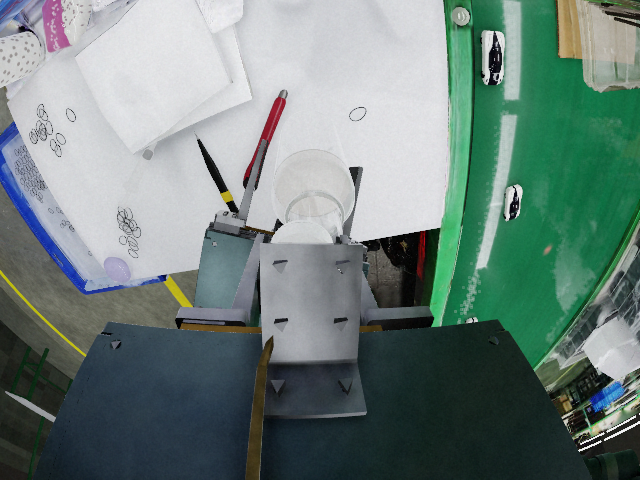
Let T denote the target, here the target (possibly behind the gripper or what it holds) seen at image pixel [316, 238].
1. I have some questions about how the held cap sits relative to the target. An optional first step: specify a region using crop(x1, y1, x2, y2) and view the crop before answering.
crop(220, 190, 360, 330)
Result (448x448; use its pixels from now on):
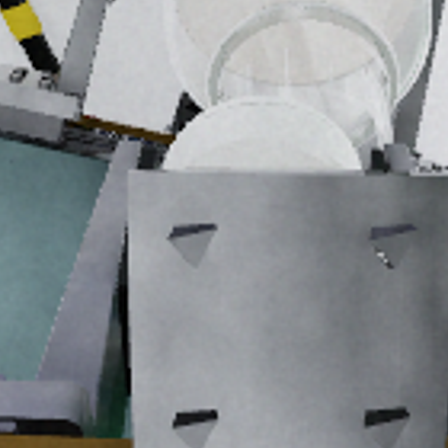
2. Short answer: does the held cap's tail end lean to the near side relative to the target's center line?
Yes
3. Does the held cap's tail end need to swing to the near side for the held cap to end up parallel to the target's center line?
No
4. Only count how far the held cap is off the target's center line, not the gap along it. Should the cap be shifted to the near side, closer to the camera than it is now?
Yes
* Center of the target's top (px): (308, 155)
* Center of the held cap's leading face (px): (261, 187)
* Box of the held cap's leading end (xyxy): [160, 93, 362, 271]
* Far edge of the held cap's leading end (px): (267, 271)
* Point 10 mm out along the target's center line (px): (311, 190)
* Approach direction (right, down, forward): [-0.06, -0.65, 0.76]
